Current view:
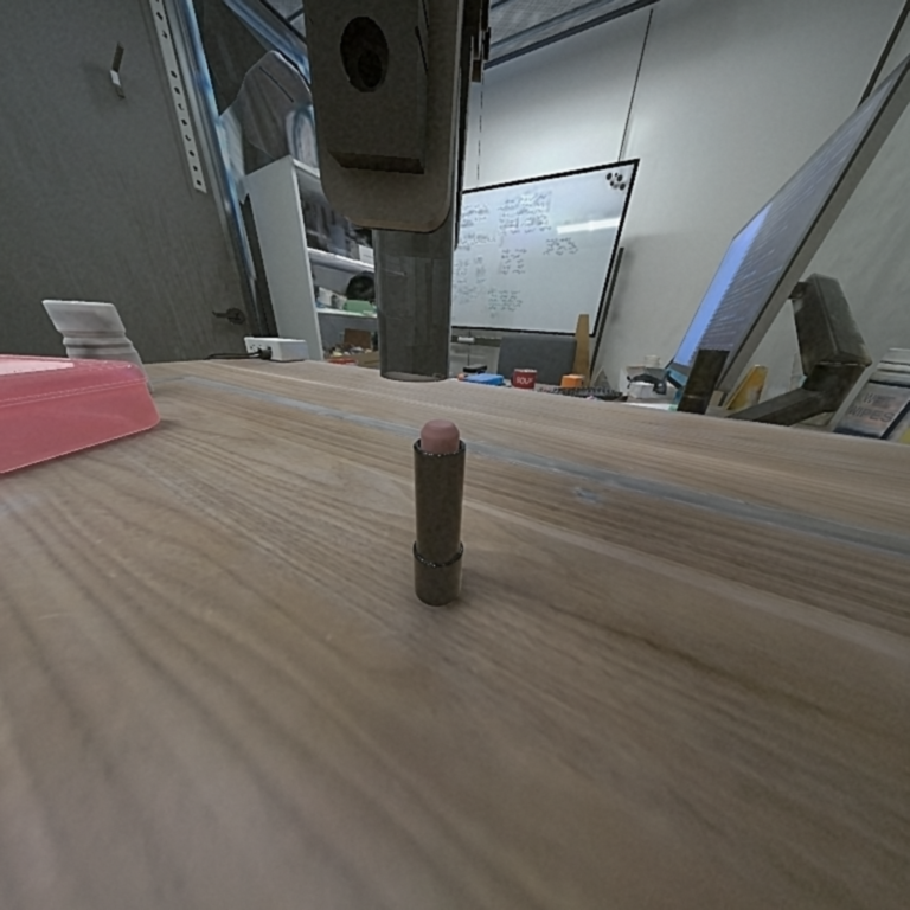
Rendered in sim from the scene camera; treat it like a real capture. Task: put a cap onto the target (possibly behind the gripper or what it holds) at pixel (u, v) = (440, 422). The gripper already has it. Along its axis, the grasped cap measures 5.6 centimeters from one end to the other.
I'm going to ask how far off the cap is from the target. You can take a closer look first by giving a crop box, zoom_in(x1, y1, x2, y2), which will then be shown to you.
zoom_in(300, 220, 530, 450)
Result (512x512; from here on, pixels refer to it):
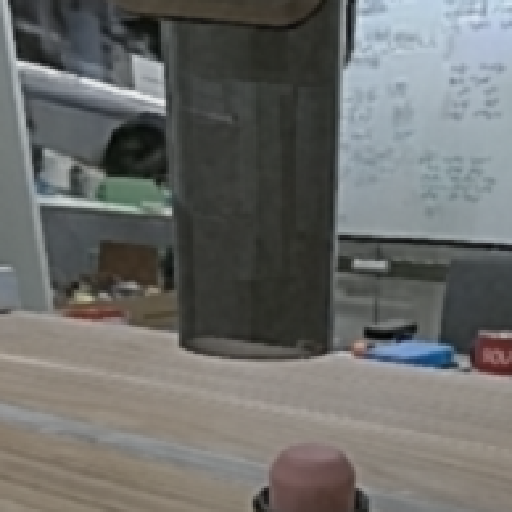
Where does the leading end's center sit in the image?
(257, 346)
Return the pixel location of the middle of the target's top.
(312, 451)
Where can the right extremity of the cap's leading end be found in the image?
(332, 349)
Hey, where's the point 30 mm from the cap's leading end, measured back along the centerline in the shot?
(254, 44)
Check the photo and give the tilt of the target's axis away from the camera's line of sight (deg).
71°
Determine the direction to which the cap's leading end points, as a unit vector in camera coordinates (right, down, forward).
[-0.05, 0.91, 0.42]
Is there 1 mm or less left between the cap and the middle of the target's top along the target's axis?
no
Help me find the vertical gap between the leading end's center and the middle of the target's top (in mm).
13 mm
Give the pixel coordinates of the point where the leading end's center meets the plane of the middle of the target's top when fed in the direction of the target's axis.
(259, 447)
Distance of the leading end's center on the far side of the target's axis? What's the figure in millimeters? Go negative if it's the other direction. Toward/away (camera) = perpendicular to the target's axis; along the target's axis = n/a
1
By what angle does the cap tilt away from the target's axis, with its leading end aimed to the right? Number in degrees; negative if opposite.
-1
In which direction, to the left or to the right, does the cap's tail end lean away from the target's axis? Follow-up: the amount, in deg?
right, 1°
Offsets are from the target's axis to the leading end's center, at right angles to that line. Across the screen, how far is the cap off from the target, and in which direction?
7 mm to the left
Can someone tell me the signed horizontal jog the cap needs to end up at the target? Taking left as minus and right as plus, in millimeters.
+7 mm
